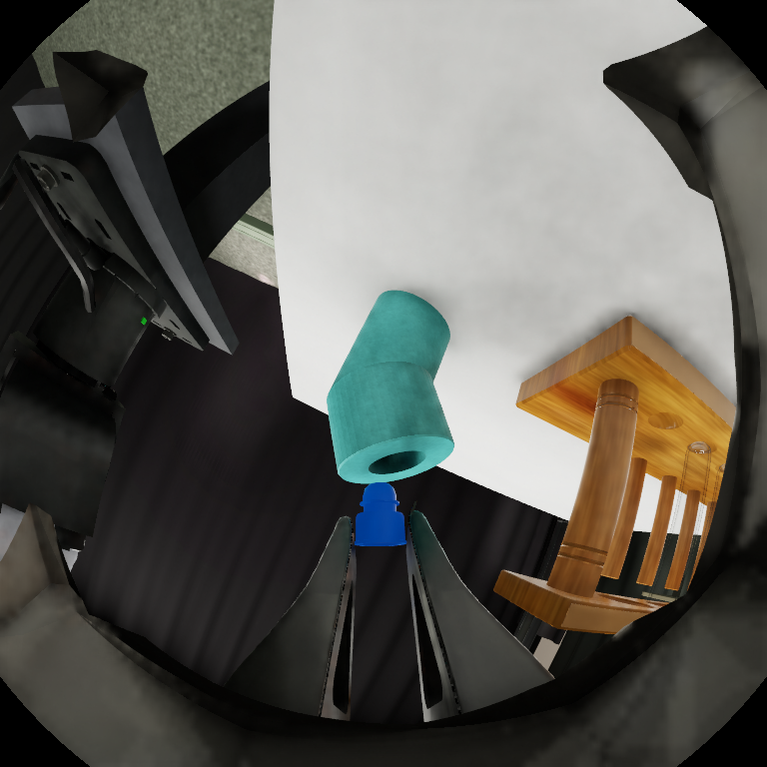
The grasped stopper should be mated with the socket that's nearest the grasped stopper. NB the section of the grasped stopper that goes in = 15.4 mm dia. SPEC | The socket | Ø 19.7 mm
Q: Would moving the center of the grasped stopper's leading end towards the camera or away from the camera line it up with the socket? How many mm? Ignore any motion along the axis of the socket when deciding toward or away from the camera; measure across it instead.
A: Towards, 2 mm

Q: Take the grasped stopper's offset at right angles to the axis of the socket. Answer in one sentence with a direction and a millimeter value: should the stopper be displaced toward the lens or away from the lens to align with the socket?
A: It should be displaced 2 mm toward the lens.

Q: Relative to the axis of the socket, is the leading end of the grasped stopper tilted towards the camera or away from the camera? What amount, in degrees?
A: Towards, 1 degree

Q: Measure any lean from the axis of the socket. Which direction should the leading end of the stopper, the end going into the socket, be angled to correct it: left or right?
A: left

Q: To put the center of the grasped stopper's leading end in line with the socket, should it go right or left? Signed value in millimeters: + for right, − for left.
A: +8

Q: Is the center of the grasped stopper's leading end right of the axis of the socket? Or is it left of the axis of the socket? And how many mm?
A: Left, 8 mm
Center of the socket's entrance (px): [397, 463]
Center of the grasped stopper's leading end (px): [379, 484]
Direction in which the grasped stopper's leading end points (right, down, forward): [-0.02, -0.85, 0.53]
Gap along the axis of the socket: 5 mm
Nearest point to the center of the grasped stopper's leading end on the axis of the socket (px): [401, 478]
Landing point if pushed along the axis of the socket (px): [376, 470]
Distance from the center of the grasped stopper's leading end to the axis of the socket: 8 mm
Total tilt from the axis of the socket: 11 degrees
